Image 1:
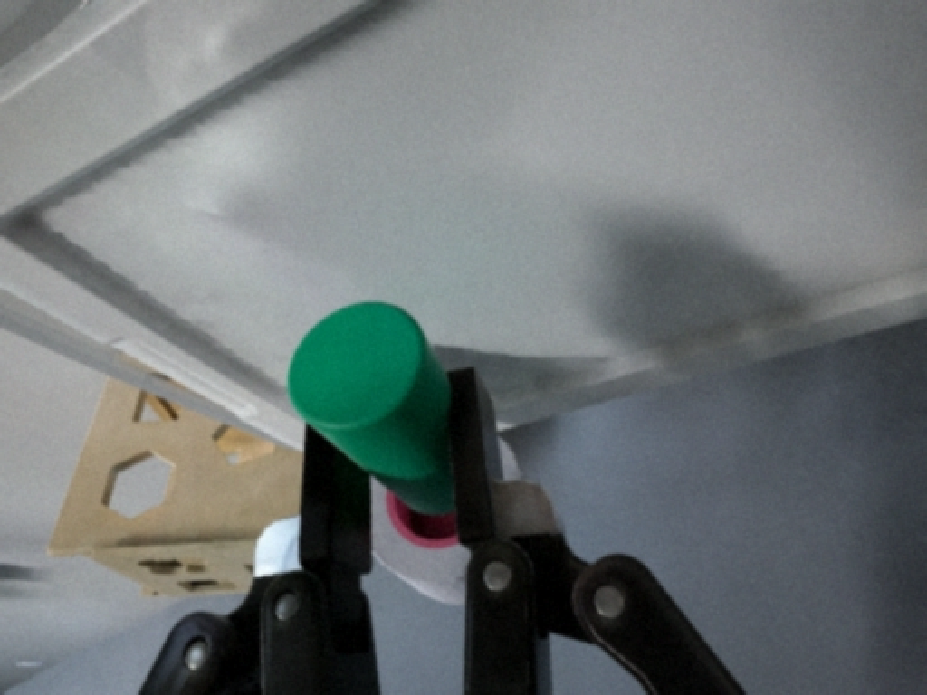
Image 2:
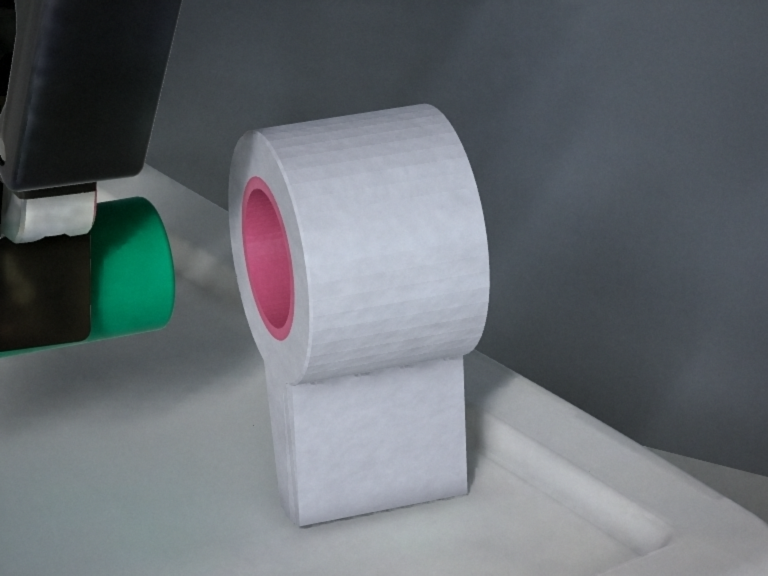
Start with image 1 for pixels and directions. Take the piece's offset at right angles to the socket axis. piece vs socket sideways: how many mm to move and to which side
6 mm, left

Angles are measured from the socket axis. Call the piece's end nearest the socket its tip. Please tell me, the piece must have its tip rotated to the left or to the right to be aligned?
To the left.

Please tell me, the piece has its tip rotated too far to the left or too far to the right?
Too far to the right.

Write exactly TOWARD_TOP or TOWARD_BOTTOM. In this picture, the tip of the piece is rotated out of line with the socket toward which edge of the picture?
TOWARD_TOP
